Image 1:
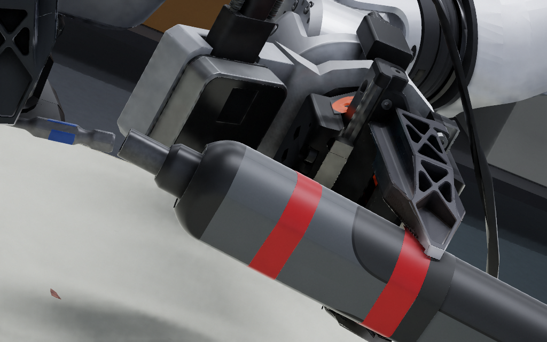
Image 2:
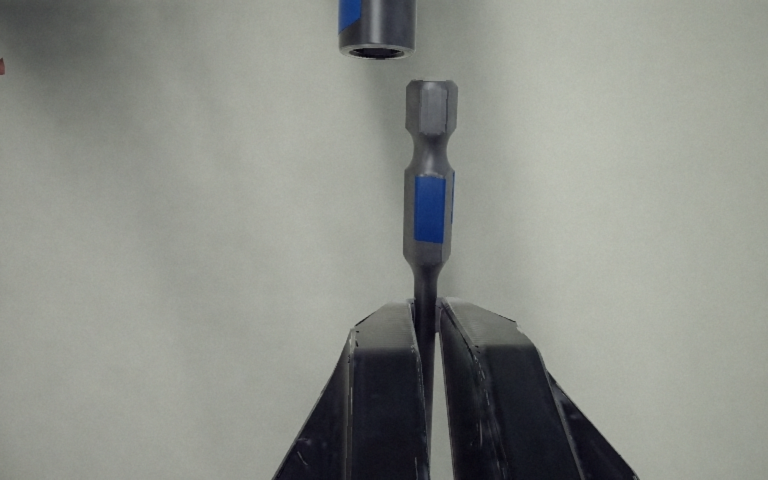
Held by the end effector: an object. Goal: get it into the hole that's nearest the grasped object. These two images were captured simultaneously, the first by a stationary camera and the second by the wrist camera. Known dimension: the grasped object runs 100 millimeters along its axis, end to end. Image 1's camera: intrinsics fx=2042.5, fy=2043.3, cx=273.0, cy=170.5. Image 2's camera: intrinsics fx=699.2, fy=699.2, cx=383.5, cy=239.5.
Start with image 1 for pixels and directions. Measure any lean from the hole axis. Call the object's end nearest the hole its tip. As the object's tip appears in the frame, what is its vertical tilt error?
Tip tilted up
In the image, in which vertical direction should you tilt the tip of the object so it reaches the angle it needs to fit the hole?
Down
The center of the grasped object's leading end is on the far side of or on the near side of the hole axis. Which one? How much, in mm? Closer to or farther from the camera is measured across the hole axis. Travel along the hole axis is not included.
7.4 mm to the near side
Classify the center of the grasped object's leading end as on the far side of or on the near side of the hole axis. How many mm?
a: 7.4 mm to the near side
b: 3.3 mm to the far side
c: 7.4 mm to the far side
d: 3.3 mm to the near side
a
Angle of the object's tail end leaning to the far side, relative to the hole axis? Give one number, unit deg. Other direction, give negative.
+0.2
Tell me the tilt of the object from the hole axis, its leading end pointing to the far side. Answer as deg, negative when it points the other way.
-0.2
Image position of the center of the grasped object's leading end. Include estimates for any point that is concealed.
(114, 143)
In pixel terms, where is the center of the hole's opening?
(124, 141)
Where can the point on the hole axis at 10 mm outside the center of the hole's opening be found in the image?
(96, 127)
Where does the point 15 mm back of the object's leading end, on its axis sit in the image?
(68, 133)
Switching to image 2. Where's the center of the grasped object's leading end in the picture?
(432, 78)
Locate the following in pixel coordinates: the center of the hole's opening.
(376, 53)
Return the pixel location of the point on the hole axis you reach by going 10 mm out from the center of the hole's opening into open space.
(375, 129)
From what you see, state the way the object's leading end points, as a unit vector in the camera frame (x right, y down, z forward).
[0.01, -0.94, -0.34]
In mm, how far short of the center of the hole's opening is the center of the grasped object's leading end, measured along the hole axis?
2.9 mm
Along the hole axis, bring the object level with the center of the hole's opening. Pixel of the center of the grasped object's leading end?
(433, 56)
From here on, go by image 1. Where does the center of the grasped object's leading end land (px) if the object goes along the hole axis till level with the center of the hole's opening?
(121, 147)
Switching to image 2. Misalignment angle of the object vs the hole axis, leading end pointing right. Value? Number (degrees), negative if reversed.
-0.5
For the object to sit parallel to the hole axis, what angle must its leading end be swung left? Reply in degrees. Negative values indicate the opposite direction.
-0.5
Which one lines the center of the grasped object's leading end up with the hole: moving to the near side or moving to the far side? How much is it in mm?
1.6 mm to the near side
